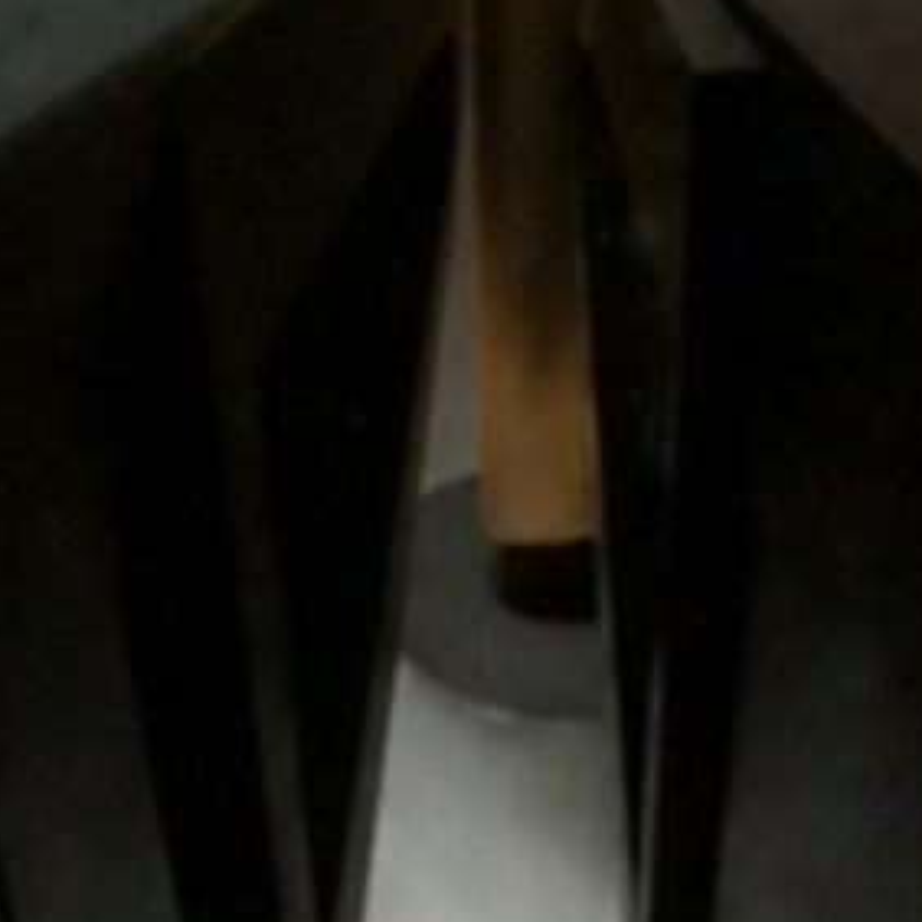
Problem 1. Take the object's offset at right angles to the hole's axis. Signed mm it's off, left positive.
2 mm
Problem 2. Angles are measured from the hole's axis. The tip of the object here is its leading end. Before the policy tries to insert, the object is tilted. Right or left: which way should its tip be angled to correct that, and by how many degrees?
Left, 4 degrees
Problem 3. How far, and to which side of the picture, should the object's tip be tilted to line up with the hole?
4° to the left
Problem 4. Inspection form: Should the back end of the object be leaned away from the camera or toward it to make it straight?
The back end should be leaned 19° toward the camera.
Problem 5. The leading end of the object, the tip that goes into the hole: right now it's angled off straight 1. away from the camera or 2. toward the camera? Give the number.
2
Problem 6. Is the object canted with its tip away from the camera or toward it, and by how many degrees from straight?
Tip toward the camera, 19°
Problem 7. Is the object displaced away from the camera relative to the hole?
No
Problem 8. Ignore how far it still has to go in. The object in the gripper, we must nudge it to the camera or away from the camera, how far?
Away from the camera, 9 mm.
